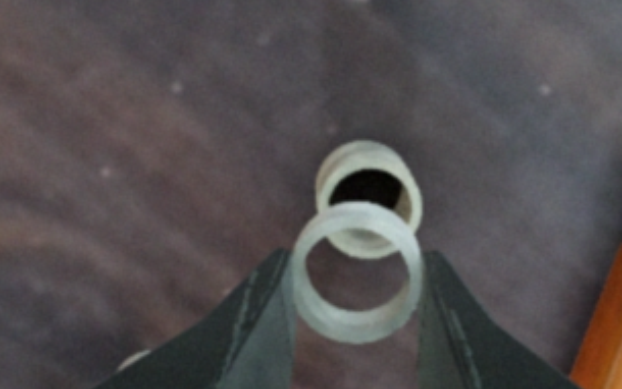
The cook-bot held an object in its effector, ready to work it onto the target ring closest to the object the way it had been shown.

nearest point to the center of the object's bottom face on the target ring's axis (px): (382, 265)
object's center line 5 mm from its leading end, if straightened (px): (358, 273)

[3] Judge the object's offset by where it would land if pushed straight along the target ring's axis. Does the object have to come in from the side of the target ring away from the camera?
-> No

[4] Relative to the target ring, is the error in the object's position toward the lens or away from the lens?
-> Toward the lens
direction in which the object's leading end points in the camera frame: [-0.01, -0.28, 0.96]

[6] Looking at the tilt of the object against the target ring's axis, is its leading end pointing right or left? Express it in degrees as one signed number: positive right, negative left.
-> 4
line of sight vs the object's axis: 17°
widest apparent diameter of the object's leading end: 128 px
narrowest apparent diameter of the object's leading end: 121 px
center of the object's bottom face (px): (357, 263)
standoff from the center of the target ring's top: 35 mm
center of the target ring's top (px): (370, 209)
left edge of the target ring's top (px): (318, 219)
